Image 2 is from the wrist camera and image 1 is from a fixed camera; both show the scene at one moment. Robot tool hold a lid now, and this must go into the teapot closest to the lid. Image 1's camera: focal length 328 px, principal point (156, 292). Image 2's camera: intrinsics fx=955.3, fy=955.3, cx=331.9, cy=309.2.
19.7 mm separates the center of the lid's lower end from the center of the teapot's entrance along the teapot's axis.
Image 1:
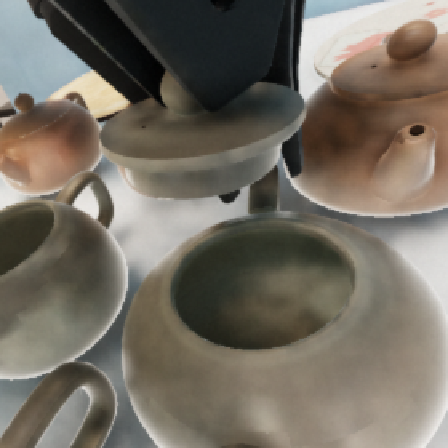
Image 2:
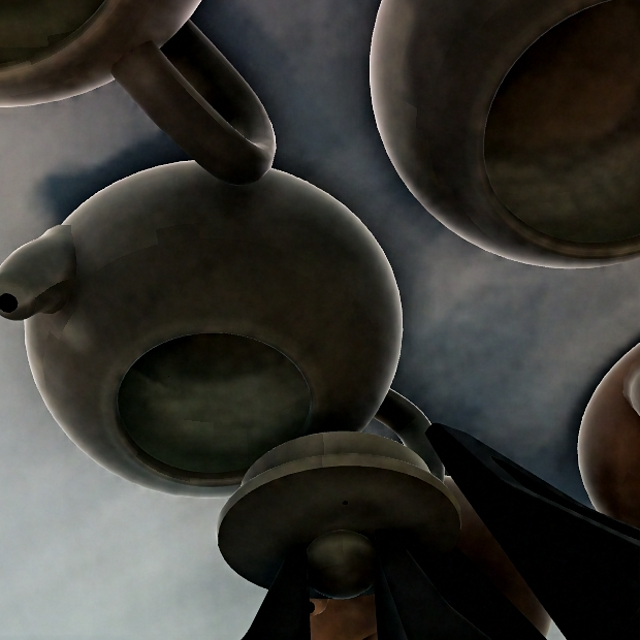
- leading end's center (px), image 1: (200, 160)
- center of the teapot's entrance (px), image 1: (253, 275)
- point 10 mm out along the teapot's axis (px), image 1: (249, 243)
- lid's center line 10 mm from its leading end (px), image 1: (196, 116)
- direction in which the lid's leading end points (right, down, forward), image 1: [0.18, 0.69, 0.70]
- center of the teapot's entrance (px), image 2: (215, 411)
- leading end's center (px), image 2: (336, 489)
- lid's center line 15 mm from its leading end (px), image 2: (341, 560)
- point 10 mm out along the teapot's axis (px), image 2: (213, 447)
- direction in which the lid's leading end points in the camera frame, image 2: [-0.05, -0.70, 0.71]
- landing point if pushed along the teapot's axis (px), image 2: (329, 417)
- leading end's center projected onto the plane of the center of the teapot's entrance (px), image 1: (214, 224)

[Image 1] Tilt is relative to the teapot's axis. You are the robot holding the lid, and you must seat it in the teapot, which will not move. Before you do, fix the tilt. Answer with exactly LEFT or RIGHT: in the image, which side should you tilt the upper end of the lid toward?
LEFT

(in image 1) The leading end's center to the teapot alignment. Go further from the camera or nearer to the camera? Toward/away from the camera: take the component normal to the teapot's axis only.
nearer

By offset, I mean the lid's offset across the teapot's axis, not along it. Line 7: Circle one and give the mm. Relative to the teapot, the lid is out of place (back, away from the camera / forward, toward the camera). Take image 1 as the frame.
Back, away from the camera, 22.1 mm

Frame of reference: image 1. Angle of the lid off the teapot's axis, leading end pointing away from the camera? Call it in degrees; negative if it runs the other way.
-3

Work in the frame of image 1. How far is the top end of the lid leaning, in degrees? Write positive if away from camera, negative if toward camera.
+3°

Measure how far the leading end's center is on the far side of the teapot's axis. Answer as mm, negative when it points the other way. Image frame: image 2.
2.6

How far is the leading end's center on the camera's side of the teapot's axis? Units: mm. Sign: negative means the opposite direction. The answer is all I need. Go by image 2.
-2.6
